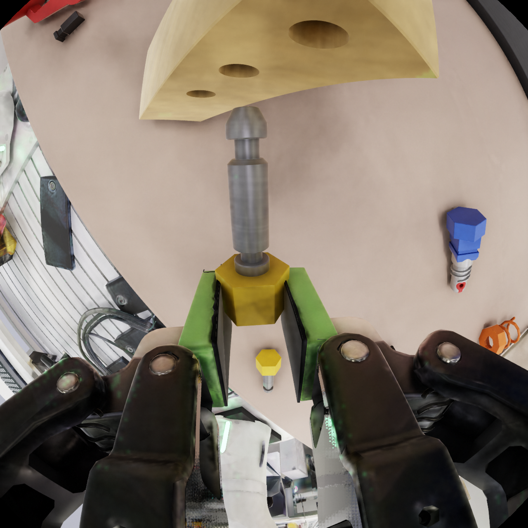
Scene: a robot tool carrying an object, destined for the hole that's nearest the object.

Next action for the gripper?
Swing the object's back end 6.5° left and 5.2° towards the camera, pivoting on its leading end. Shift the object 2.6 mm left and 8.4 mm away from the camera. Then slide it straight in.
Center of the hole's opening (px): (238, 71)
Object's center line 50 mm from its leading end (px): (253, 287)
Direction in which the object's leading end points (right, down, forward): [-0.02, -0.87, -0.49]
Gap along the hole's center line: 12.9 mm
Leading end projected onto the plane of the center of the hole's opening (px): (250, 60)
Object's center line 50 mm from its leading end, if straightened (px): (234, 296)
